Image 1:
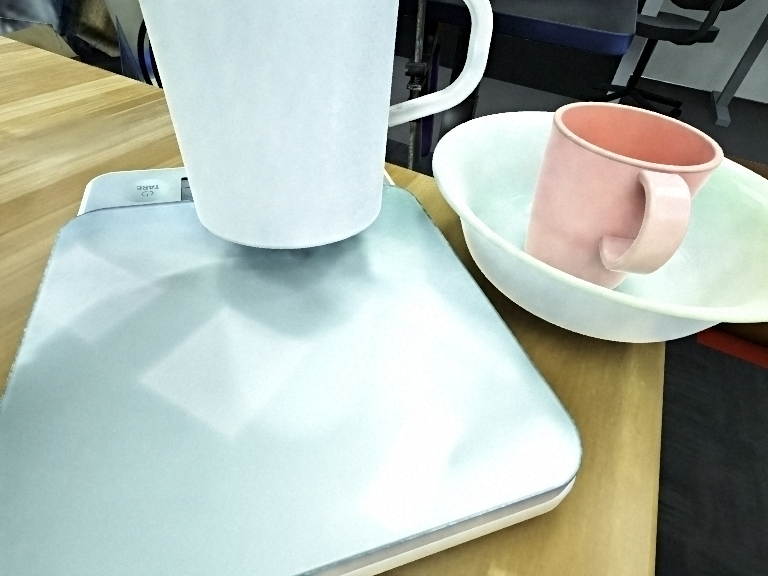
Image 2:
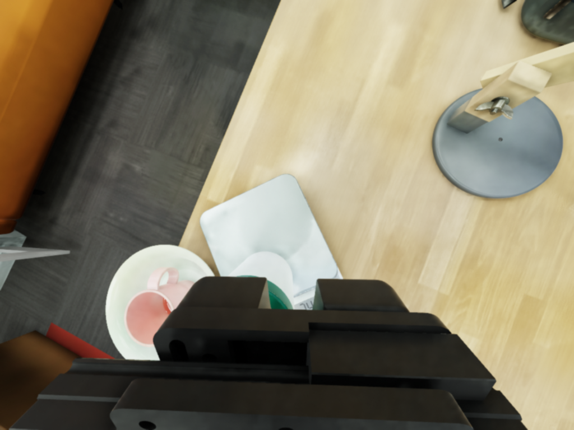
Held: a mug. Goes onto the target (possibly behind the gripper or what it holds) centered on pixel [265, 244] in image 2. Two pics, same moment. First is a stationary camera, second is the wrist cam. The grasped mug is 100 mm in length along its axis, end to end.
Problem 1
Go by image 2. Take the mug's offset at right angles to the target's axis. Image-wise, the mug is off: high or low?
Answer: Low
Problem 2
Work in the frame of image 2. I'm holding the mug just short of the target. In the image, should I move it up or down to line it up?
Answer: up
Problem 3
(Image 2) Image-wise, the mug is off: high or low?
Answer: Low
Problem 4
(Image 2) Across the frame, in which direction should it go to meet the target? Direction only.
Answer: left
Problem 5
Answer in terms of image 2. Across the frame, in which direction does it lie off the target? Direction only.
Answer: right
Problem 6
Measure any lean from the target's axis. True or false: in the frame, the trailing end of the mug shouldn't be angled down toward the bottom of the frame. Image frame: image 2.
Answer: True
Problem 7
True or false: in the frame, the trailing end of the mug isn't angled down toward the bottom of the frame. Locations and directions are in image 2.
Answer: False
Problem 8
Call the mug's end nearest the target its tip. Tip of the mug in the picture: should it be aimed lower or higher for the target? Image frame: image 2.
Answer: lower
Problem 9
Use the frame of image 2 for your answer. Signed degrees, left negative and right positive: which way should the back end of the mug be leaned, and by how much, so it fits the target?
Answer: -3°
